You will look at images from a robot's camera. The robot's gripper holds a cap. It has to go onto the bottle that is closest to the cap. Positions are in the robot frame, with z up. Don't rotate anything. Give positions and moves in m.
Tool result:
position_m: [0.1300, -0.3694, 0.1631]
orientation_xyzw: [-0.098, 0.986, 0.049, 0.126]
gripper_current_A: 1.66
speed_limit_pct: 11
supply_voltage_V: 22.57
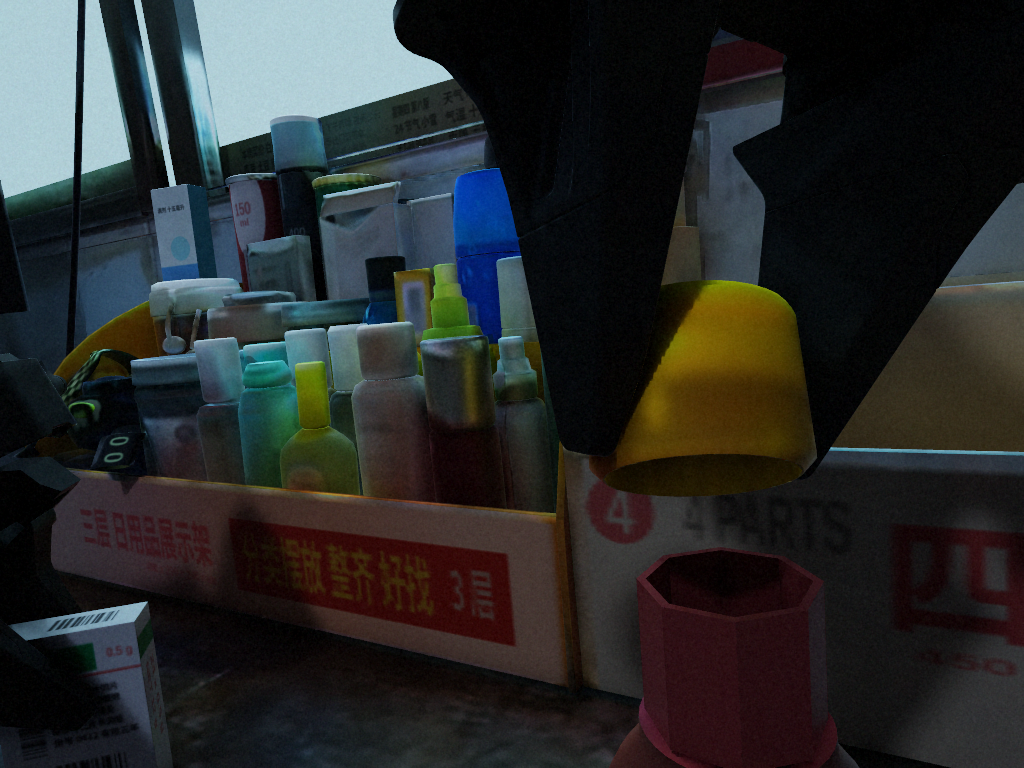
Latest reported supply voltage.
22.57 V
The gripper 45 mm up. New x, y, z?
[0.1300, -0.3694, 0.2081]
